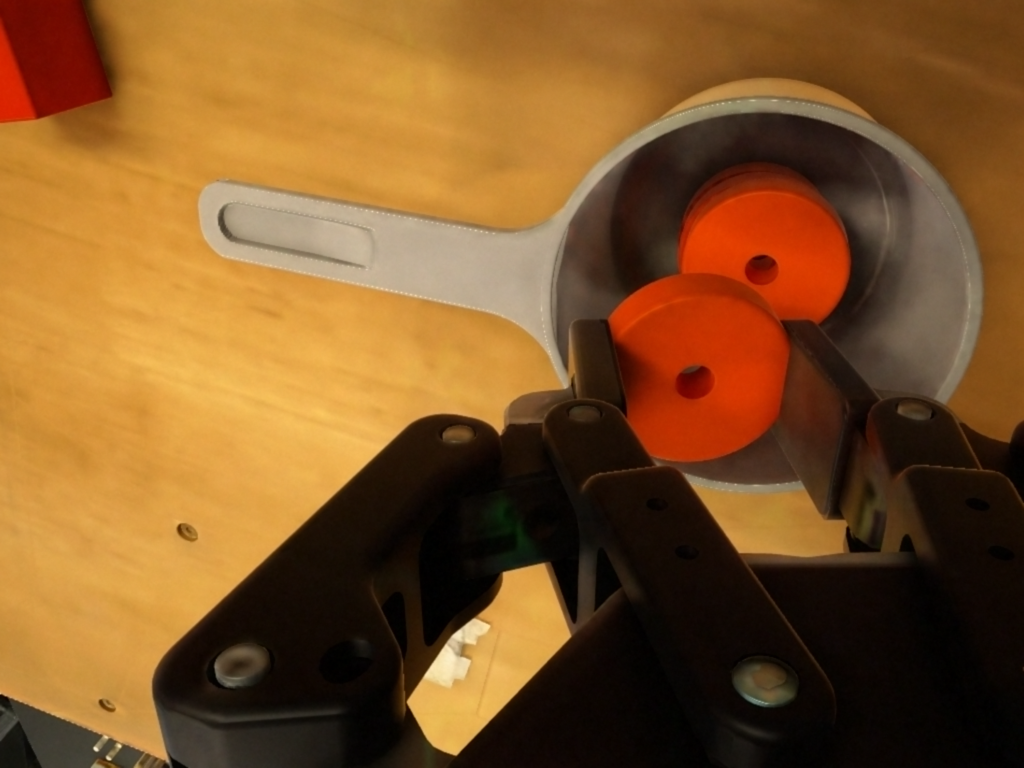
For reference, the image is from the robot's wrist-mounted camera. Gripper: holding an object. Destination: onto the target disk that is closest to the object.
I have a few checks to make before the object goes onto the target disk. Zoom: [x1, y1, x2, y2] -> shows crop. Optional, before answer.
[480, 160, 900, 580]
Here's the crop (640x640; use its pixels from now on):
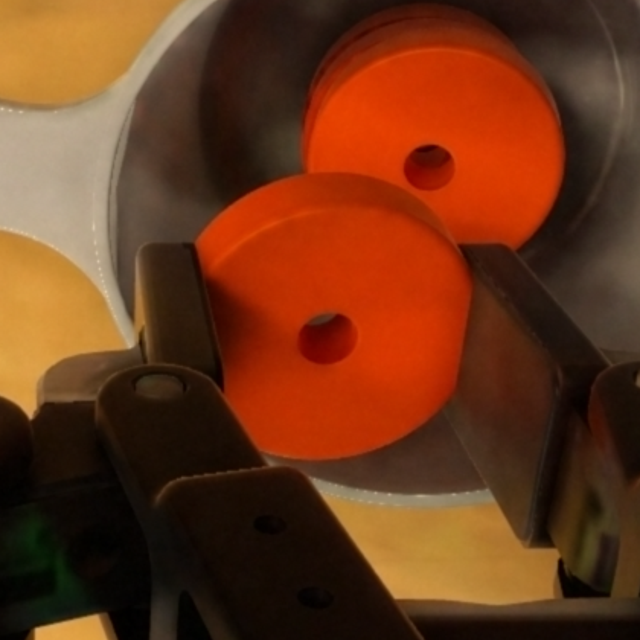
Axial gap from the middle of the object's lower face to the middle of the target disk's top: 38.1 mm
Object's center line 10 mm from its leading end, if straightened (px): x=308, y=336
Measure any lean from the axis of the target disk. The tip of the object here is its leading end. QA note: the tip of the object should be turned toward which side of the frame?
Right
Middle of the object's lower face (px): x=316, y=300
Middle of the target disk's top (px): x=432, y=167
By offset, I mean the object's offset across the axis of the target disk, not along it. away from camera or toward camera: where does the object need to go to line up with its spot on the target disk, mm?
toward camera, 5.4 mm
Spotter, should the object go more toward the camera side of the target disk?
Yes
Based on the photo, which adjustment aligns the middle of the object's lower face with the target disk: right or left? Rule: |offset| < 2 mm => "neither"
Right
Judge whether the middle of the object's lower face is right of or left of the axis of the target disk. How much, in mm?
Left, 12.9 mm
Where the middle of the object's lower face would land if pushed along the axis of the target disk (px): x=340, y=191
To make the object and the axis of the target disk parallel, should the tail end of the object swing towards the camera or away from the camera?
Towards
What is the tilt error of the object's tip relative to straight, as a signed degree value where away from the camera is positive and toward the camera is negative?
-2°
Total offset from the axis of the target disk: 14.0 mm
